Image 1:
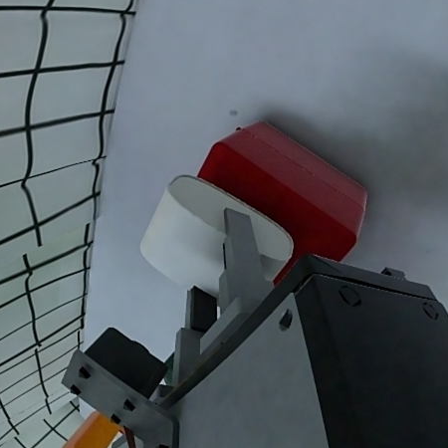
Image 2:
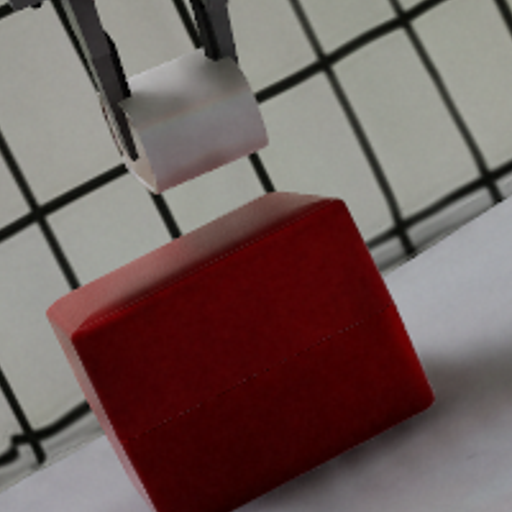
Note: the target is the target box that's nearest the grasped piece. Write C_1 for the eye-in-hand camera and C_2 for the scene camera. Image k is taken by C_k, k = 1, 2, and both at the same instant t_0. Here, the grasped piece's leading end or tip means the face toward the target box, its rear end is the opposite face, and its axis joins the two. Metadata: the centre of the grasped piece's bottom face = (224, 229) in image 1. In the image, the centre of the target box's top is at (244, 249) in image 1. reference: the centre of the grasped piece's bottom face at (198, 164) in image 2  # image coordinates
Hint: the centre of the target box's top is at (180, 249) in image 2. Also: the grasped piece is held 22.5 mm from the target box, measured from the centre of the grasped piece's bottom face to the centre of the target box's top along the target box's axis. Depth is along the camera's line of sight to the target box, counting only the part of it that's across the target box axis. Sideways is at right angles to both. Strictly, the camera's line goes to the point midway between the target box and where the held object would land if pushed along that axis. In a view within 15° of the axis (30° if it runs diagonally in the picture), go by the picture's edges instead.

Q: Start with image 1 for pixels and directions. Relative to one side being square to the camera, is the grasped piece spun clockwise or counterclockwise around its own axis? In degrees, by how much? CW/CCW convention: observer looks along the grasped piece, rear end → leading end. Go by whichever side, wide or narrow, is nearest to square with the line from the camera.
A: Clockwise, 2°
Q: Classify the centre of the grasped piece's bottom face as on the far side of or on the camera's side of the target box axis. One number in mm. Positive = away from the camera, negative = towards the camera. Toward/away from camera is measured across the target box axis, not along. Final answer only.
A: -19.3
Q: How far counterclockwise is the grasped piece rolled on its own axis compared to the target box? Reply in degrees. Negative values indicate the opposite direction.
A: 0
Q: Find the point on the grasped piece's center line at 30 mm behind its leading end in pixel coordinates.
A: (207, 258)
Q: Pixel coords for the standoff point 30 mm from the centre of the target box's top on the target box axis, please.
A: (223, 274)
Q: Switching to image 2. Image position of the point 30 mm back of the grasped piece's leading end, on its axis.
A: (168, 86)
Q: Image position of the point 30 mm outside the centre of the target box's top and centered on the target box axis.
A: (142, 172)
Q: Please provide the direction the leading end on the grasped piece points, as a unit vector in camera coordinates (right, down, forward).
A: [0.34, 0.87, 0.35]
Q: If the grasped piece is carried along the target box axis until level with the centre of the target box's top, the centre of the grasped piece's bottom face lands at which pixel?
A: (225, 220)
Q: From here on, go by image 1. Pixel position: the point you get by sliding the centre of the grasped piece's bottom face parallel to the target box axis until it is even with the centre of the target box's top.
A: (240, 213)
